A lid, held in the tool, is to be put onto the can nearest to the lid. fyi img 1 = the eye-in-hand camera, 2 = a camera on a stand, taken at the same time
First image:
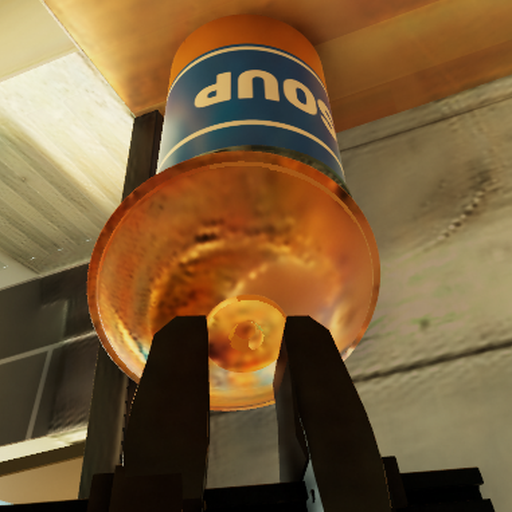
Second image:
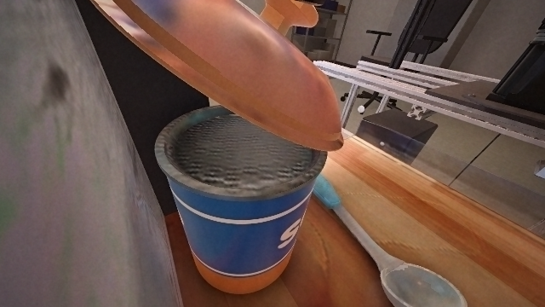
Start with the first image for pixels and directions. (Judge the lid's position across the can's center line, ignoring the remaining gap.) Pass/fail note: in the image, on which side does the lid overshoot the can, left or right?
Left
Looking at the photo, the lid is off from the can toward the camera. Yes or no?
Yes
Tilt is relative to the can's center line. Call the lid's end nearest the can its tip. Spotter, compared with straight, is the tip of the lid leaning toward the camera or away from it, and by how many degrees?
Away from the camera, 28.1°
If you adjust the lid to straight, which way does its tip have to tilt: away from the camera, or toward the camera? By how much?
Toward the camera, 28.1 degrees
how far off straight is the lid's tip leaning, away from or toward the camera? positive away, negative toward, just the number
+28.1°
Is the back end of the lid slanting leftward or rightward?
It slants rightward.
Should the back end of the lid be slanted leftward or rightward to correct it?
It should be slanted leftward.
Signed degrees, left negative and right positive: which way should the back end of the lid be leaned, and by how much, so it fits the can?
-3.4°
